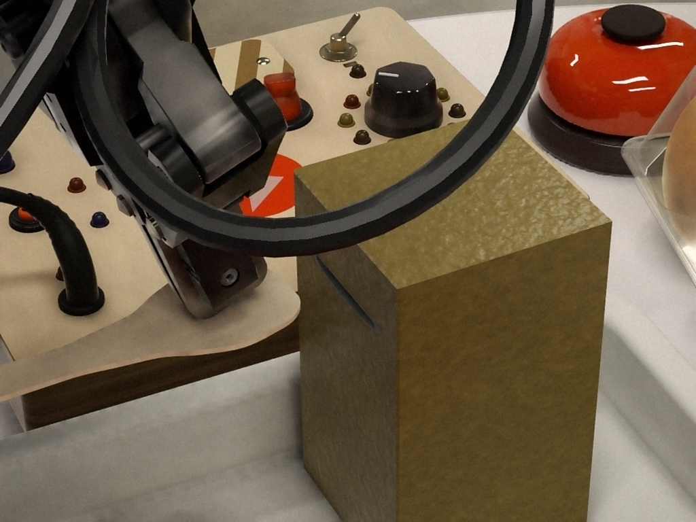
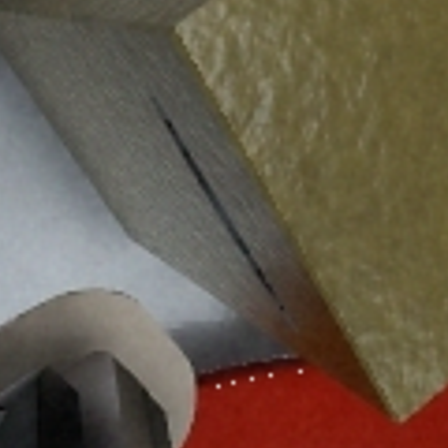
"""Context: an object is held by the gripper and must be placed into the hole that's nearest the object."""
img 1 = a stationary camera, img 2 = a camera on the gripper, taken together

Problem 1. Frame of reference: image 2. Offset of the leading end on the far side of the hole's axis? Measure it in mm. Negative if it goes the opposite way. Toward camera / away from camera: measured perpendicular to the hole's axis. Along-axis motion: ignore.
-7
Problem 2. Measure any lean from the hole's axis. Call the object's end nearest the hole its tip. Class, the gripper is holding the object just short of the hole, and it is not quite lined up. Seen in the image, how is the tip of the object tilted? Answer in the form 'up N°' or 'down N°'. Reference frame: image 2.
up 4°
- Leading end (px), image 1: [288, 287]
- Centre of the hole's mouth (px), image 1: [345, 294]
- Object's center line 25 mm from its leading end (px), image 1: [197, 316]
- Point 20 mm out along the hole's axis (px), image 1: [273, 316]
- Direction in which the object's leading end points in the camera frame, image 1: [0.86, -0.27, 0.42]
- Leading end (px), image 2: [164, 331]
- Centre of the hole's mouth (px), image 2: [227, 221]
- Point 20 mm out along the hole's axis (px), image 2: [108, 316]
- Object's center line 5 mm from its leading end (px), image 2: [134, 359]
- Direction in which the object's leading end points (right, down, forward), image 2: [0.72, -0.69, 0.09]
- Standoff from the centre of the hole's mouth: 16 mm
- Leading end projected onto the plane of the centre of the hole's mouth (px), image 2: [265, 249]
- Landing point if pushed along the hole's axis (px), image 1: [348, 269]
